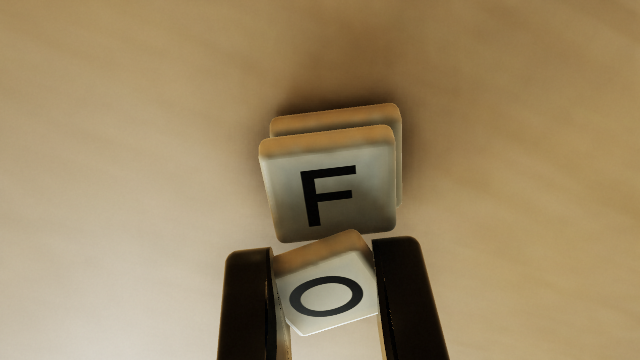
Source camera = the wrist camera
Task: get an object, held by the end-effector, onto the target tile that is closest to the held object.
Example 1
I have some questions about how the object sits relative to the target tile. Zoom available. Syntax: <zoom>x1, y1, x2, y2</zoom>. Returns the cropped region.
<zoom>200, 50, 510, 360</zoom>
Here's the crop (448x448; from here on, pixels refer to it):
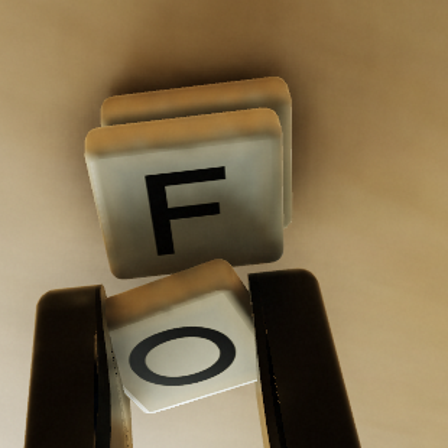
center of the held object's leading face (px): (180, 326)
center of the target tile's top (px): (191, 212)
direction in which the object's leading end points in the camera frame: [-0.06, -0.70, 0.72]
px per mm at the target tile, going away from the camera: 7.3
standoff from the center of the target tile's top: 1.0 mm
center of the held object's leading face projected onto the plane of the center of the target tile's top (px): (180, 319)

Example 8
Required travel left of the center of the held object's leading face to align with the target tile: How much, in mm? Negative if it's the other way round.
-2.4

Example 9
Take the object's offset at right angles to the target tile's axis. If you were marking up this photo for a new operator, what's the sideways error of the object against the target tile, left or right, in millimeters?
Left, 2.4 mm

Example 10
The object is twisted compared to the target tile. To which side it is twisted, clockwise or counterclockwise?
Counterclockwise

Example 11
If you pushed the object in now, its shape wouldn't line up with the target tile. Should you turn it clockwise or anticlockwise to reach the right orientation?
Turn it clockwise.

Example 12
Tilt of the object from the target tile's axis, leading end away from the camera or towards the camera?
towards

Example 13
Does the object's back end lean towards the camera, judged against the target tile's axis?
no

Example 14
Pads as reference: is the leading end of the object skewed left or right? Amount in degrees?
0.1° left

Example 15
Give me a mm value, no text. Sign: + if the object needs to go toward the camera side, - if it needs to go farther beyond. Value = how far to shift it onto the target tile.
16.4

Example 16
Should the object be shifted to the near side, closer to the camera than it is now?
Yes

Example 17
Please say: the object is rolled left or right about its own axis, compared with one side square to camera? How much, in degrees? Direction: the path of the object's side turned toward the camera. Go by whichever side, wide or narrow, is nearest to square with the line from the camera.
22.1° left
